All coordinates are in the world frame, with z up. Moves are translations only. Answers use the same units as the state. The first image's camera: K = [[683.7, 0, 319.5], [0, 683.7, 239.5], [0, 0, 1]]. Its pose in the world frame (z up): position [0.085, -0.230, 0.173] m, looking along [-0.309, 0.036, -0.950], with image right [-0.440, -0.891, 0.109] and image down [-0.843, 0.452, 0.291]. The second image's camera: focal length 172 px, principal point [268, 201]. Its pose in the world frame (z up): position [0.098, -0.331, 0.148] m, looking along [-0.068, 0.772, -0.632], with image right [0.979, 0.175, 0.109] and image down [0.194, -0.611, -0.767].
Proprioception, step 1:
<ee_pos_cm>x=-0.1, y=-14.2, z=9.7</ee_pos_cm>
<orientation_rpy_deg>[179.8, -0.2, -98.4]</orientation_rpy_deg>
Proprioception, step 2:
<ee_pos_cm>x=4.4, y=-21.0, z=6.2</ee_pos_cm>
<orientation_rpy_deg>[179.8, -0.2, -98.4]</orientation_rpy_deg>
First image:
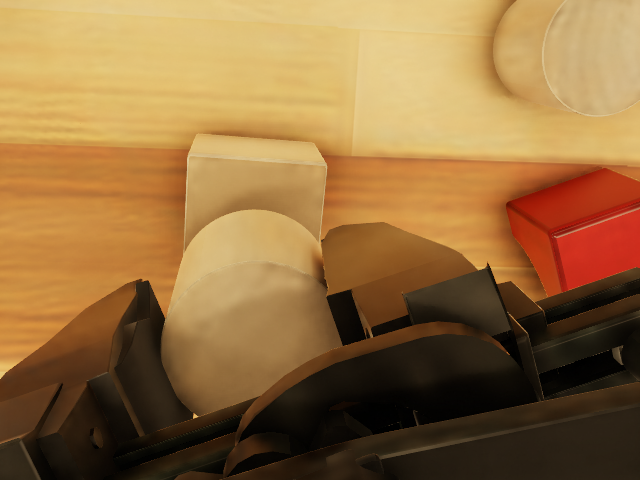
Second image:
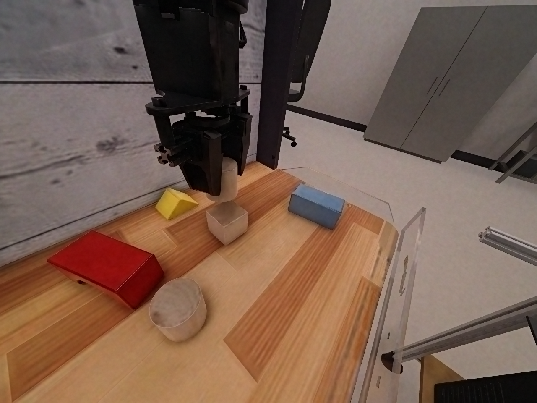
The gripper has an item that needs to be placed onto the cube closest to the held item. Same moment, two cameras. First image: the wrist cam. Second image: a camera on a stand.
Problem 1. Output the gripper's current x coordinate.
4.4
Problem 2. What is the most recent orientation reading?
[179.8, -0.2, -98.4]
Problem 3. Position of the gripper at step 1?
x=-0.1, y=-14.2, z=9.7
